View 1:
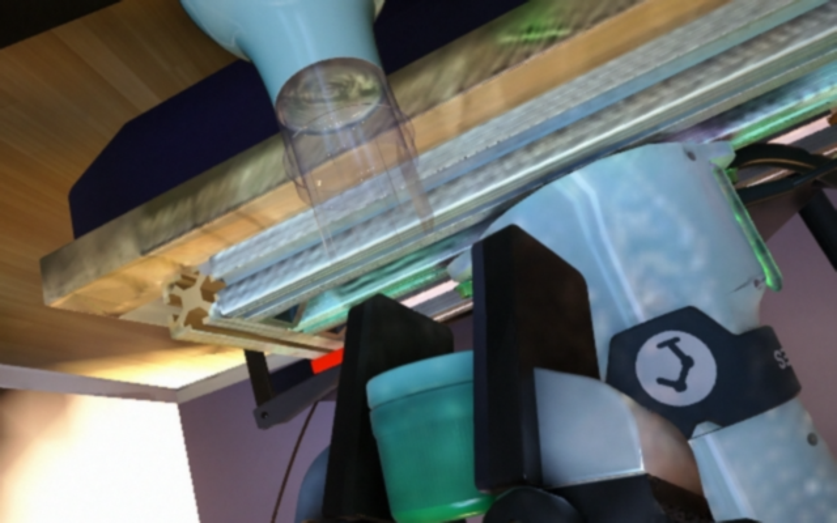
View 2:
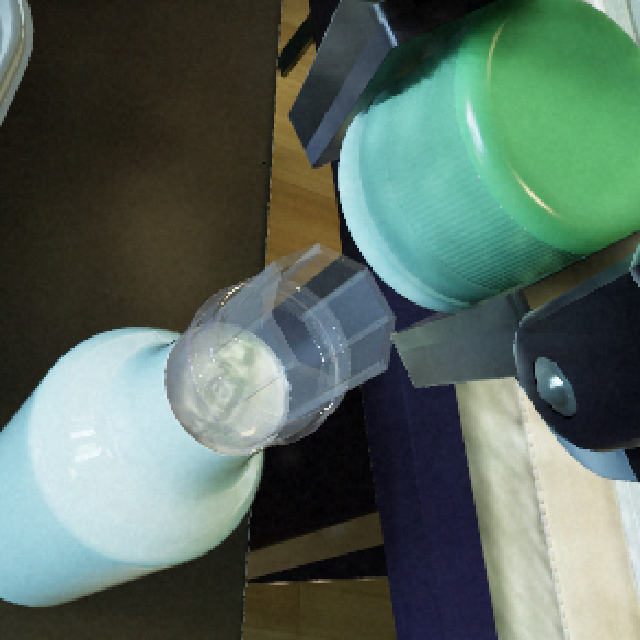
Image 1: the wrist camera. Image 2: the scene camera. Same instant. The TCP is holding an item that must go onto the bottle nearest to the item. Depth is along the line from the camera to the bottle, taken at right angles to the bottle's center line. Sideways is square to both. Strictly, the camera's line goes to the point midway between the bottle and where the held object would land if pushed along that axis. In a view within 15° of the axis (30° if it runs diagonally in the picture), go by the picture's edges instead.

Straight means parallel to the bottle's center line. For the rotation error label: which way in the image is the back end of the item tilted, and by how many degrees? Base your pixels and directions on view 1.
Left, 7.7°

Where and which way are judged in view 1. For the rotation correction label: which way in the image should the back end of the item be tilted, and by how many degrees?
Right, 7.7°

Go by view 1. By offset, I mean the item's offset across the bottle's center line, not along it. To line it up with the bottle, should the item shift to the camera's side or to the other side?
the other side

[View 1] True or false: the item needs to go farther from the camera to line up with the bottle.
True

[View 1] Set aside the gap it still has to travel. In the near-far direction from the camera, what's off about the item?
It's too near the camera.

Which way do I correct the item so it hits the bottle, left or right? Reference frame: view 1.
left
